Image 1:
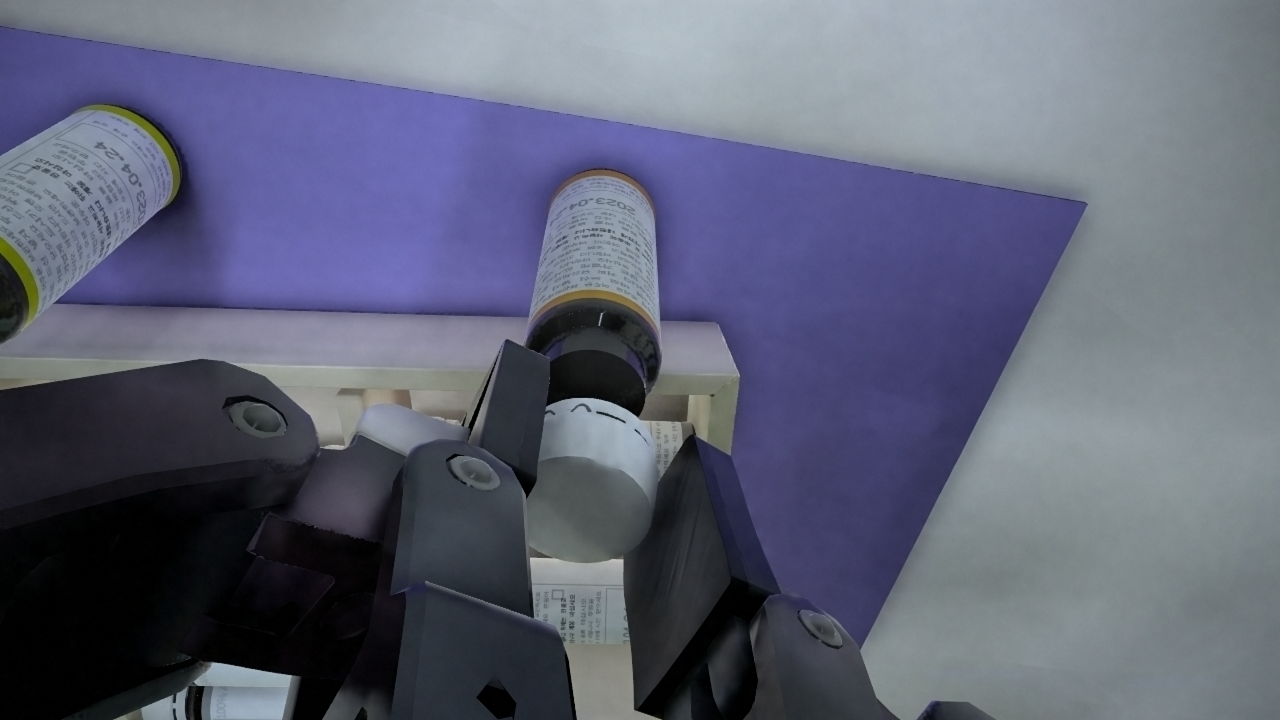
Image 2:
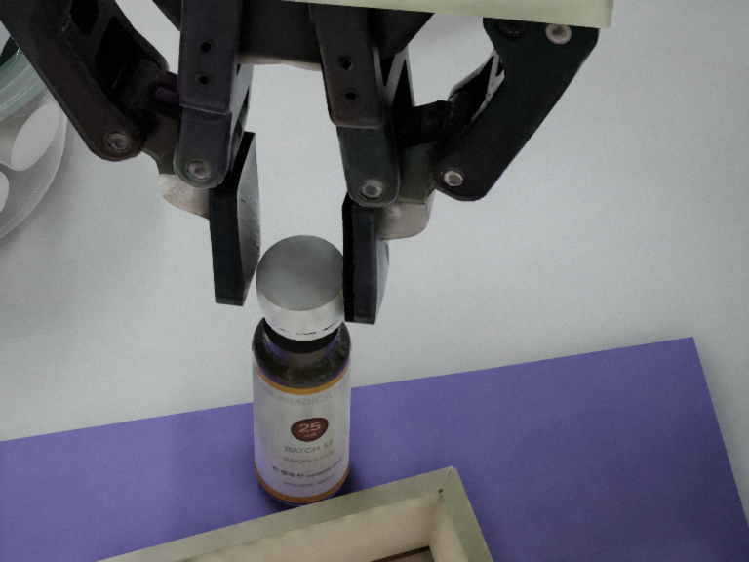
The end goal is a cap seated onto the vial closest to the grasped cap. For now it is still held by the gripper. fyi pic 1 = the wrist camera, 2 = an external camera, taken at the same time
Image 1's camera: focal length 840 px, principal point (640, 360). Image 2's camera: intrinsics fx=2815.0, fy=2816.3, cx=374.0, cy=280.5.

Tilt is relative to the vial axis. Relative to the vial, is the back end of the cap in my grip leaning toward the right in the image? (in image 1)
No
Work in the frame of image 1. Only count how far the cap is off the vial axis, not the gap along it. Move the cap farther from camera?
No
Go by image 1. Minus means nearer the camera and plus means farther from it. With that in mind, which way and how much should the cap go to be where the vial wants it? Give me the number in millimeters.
-2.3 mm
